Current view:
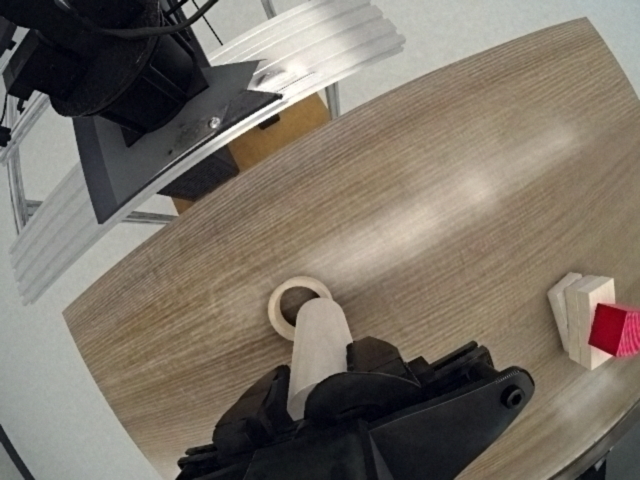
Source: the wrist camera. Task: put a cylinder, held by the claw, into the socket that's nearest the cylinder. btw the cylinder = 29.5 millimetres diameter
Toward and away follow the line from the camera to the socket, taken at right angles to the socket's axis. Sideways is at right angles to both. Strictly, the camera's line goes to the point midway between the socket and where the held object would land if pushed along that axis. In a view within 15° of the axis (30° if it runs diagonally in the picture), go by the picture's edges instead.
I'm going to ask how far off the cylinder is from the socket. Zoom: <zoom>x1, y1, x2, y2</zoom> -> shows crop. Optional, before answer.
<zoom>260, 220, 420, 380</zoom>
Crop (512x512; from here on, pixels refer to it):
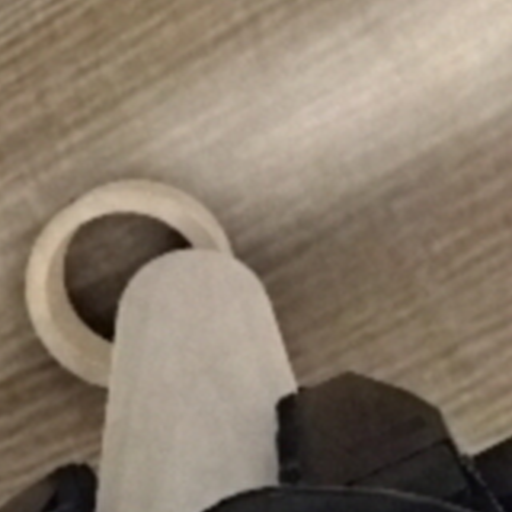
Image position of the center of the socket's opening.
(126, 293)
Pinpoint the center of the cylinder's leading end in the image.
(194, 320)
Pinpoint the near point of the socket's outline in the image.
(161, 220)
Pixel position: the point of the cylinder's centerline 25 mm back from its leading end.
(199, 373)
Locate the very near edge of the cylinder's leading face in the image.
(227, 254)
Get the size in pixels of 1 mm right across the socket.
5.1
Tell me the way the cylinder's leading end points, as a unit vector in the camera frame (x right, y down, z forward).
[-0.03, -0.10, 0.99]
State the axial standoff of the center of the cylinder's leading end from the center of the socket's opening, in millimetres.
3
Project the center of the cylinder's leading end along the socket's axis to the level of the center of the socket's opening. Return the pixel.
(195, 316)
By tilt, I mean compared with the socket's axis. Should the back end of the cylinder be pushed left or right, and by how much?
Left, 9°
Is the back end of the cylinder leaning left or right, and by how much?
Right, 9°
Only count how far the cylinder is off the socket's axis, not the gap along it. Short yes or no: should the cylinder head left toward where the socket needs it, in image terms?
Yes
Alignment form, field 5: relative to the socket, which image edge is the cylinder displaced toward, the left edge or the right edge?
Right edge
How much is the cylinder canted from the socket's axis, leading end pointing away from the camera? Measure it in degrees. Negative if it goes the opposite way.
-2
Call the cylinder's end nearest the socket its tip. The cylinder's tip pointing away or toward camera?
toward
